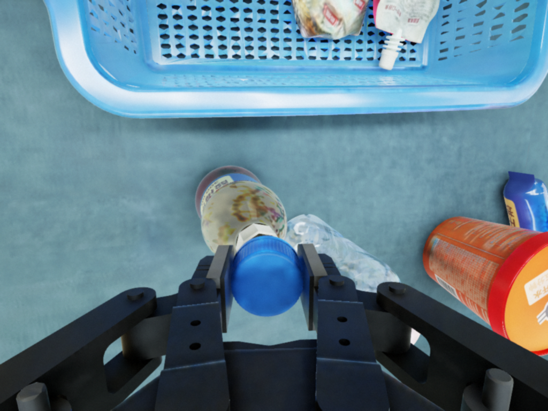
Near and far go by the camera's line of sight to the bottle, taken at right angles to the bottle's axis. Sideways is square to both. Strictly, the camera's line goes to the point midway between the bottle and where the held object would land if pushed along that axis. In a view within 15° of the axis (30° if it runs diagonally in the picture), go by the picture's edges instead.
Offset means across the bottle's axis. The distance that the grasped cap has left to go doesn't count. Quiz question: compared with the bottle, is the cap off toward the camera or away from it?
Toward it
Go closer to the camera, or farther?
Farther.
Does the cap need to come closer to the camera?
No.
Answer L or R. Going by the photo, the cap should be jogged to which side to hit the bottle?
R
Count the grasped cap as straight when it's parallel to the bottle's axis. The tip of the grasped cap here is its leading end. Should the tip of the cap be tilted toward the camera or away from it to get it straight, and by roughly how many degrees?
Toward the camera, 5.5°
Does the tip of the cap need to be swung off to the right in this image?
No.
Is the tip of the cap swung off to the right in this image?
Yes.
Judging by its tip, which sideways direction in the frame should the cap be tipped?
Left
